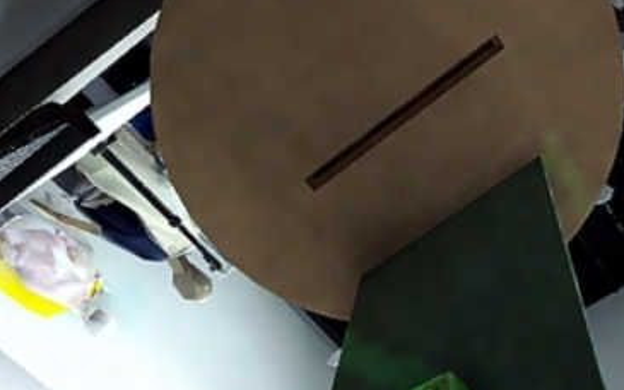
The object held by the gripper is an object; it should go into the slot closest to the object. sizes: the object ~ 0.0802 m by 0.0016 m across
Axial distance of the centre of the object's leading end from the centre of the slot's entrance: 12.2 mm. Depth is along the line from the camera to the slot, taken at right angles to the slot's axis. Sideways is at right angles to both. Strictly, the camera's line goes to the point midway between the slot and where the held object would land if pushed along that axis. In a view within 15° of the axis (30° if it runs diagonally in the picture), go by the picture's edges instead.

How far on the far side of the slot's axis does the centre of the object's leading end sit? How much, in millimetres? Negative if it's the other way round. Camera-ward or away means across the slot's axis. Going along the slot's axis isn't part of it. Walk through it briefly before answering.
Leading end at (447, 220), slot at (403, 114)
Gap along the axis ≈ 12.2 mm
Pushed straight in, it lands at (441, 209)
Its miss has a component of 102.0 px further from the camera
Scale that way ≈ 2.69 px/mm
Offset = 102.0 / 2.69 = 37.9 mm
=> 37.9

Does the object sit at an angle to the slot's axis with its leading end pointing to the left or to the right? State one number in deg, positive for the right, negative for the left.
13

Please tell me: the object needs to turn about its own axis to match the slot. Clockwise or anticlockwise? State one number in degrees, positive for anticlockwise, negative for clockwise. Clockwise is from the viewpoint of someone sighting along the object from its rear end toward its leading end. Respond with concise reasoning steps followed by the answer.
Across its leading end, its midline runs from (362, 277) to (540, 156)
Matched to the slot, that would run from (359, 273) to (543, 160)
So it's rolled about 3° anticlockwise
=> -3

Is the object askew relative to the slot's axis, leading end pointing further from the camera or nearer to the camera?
Nearer
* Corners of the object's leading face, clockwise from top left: (360, 275), (539, 154), (542, 158), (363, 278)
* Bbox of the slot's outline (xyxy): [303, 33, 505, 191]
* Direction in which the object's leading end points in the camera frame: [0.00, -0.49, 0.87]
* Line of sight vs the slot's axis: 11°
